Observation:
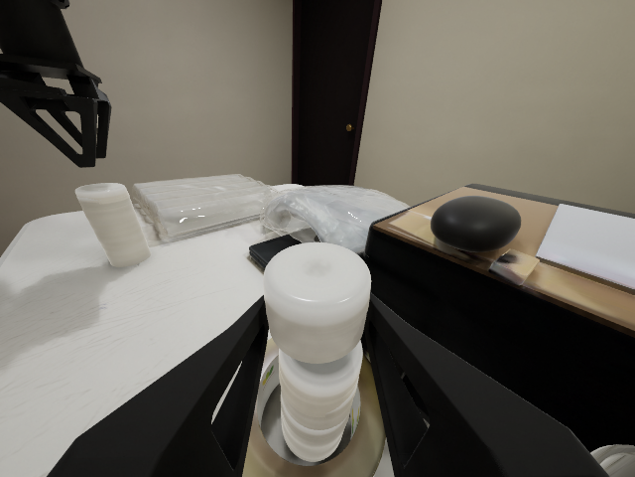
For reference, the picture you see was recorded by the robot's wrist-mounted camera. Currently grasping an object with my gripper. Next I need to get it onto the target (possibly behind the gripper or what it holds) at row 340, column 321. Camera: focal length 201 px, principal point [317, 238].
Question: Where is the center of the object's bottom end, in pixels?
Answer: [316, 315]
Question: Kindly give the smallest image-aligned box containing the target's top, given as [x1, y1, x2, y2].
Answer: [281, 309, 361, 383]
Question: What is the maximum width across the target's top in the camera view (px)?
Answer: 81 px
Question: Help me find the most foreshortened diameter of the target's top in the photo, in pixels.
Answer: 73 px
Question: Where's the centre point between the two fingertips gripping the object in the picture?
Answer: [315, 301]
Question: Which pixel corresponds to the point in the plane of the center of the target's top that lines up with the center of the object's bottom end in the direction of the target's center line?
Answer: [314, 340]
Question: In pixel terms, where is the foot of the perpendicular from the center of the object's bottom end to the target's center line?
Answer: [324, 315]
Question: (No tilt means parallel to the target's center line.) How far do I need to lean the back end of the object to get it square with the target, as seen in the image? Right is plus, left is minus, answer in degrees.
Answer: 3°
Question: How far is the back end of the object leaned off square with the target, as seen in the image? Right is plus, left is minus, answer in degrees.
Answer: -3°
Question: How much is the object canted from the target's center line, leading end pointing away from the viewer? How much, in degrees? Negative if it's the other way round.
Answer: 1
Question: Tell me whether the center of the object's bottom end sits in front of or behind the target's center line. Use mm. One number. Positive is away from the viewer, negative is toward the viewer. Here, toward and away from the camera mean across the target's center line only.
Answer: -0.6
